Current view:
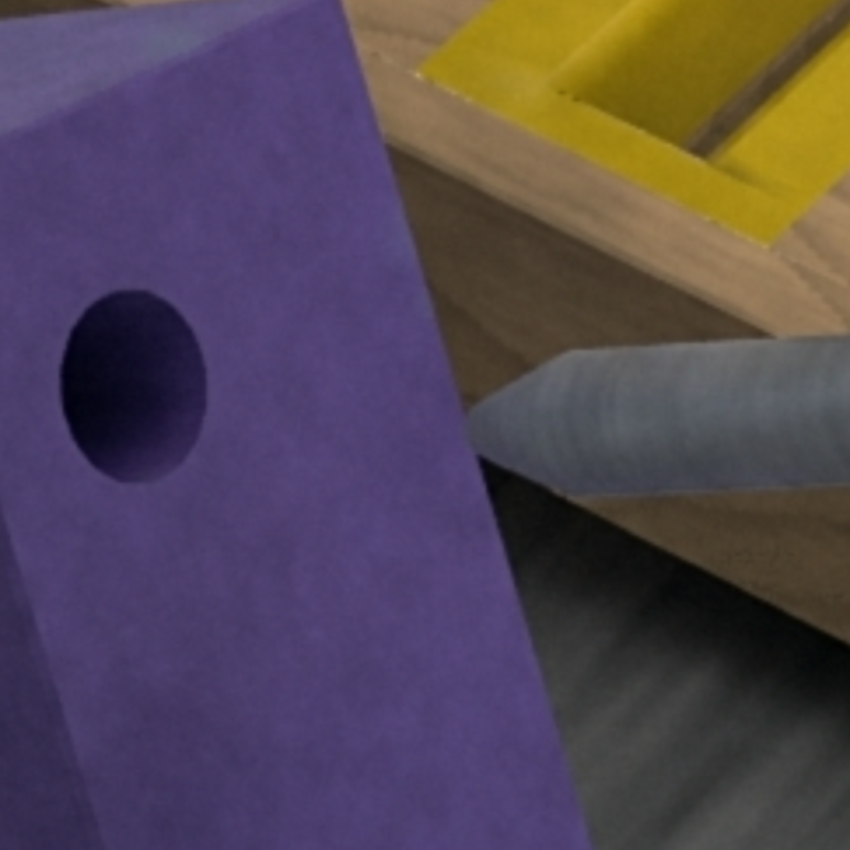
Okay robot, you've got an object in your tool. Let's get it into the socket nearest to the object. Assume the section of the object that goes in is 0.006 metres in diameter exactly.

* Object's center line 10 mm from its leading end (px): (649, 420)
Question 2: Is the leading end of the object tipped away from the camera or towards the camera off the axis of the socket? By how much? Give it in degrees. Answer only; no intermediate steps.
0°
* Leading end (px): (478, 429)
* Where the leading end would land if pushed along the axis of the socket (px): (173, 449)
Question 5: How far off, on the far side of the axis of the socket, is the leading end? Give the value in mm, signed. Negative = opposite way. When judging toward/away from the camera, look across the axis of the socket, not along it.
2.0
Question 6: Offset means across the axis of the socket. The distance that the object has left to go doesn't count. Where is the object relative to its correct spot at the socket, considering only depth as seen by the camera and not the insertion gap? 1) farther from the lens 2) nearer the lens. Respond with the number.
1
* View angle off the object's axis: 44°
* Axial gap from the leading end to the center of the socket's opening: 18.8 mm
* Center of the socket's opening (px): (134, 386)
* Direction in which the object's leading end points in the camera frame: [-0.72, 0.06, 0.69]
